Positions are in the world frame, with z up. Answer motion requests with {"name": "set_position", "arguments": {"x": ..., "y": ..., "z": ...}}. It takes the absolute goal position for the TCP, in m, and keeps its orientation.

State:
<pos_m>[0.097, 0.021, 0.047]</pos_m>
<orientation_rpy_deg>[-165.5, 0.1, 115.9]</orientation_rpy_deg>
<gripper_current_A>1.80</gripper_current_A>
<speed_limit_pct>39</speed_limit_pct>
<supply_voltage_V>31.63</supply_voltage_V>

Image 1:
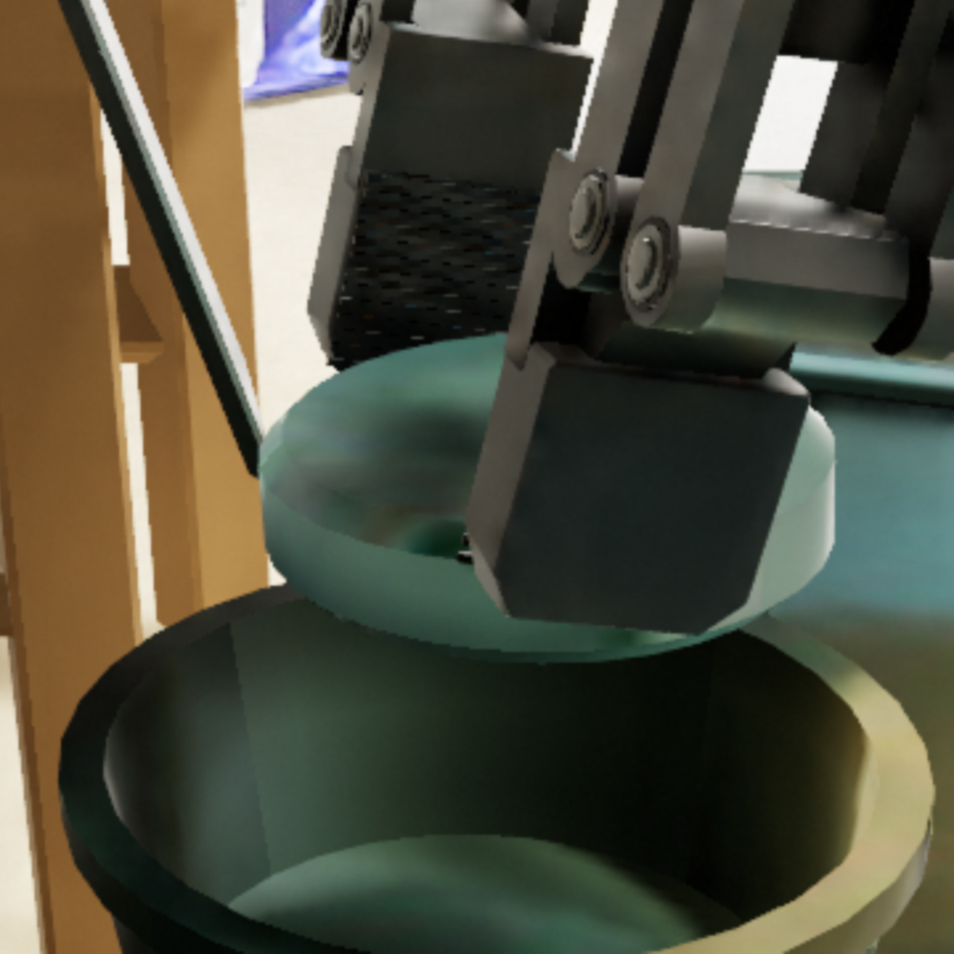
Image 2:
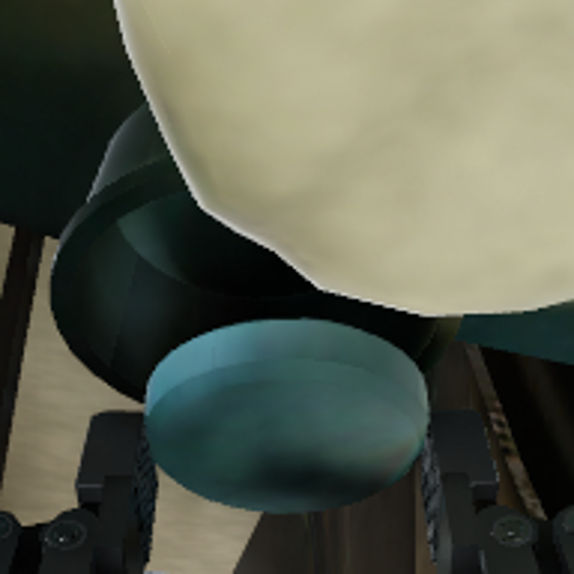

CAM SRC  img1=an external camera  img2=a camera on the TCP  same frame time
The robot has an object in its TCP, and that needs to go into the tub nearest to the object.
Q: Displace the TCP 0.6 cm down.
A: {"name": "set_position", "arguments": {"x": 0.097, "y": 0.021, "z": 0.041}}
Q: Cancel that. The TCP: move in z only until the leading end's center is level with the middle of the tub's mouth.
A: {"name": "set_position", "arguments": {"x": 0.097, "y": 0.021, "z": 0.027}}
